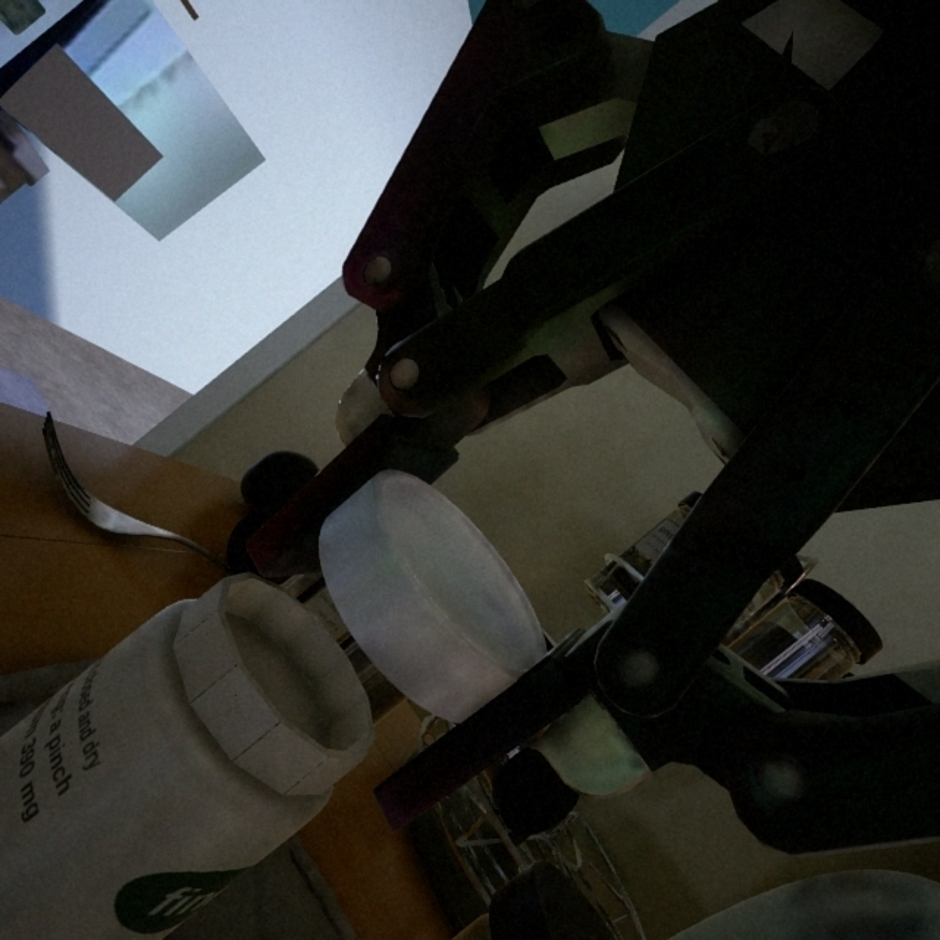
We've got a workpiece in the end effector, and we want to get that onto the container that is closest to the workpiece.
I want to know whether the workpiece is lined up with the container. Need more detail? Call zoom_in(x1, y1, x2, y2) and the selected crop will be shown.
zoom_in(160, 330, 620, 790)
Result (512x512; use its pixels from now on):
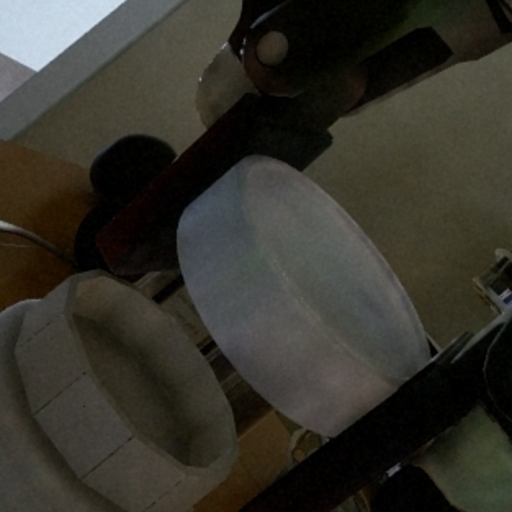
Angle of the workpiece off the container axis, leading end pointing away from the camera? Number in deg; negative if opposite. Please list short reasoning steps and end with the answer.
Leading end at [282, 308]
10 mm back along its center line: [330, 268]
If it were straight, that would be at [333, 266]
The difference has a component of 1.8 px toward the camera
At about 0.77 px/mm, that's 1.8 / 0.77 = 2.3 mm
Its rear end leans asin(2.3 / 10) = 13° that way, so its leading end points away from the camera
Answer: 13
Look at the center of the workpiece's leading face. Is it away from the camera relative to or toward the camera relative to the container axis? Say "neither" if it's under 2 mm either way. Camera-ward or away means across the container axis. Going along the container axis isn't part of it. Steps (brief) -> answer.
Leading end at [282, 308], container at [158, 367]
Gap along the axis ≈ 18.3 mm
Pushed straight on, it lands at [187, 386]
Its miss has a component of 11.3 px away from the camera
Scale that way ≈ 2.76 px/mm
Offset = 11.3 / 2.76 = 4.1 mm
Answer: away
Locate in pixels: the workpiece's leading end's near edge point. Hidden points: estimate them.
[225, 360]
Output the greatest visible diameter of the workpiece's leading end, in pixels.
285
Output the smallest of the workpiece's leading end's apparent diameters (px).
125
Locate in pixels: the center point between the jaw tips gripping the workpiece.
[201, 379]
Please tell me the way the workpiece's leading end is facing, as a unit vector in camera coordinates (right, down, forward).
[-0.74, 0.64, 0.22]
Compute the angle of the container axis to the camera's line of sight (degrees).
68
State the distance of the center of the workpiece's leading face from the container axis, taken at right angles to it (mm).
6.3
